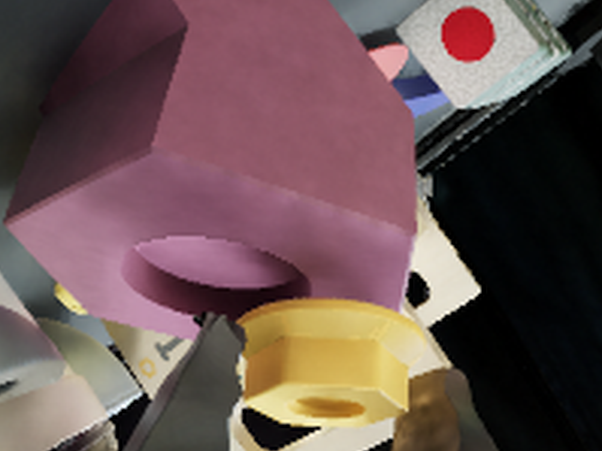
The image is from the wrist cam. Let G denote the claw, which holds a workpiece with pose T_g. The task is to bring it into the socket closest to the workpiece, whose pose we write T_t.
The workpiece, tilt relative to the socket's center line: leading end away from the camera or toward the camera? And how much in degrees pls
3° away

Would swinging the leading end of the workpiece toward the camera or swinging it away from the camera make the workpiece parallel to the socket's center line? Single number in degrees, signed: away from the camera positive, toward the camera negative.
-3

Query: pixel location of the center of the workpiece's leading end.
[328, 339]

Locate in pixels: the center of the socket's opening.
[214, 285]

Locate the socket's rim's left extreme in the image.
[120, 274]

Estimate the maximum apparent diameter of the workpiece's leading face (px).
193

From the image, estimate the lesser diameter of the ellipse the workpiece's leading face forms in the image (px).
75

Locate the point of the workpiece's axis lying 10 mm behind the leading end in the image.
[326, 392]

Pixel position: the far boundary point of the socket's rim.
[218, 320]

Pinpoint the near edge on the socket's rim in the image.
[209, 238]

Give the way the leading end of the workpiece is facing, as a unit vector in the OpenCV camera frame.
[0.04, -0.85, 0.52]

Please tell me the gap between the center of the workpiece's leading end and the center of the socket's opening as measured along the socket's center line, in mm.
8.7

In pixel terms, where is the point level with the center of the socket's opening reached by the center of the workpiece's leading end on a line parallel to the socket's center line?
[331, 295]

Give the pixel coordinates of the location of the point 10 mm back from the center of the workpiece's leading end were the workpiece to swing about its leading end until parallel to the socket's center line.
[325, 393]
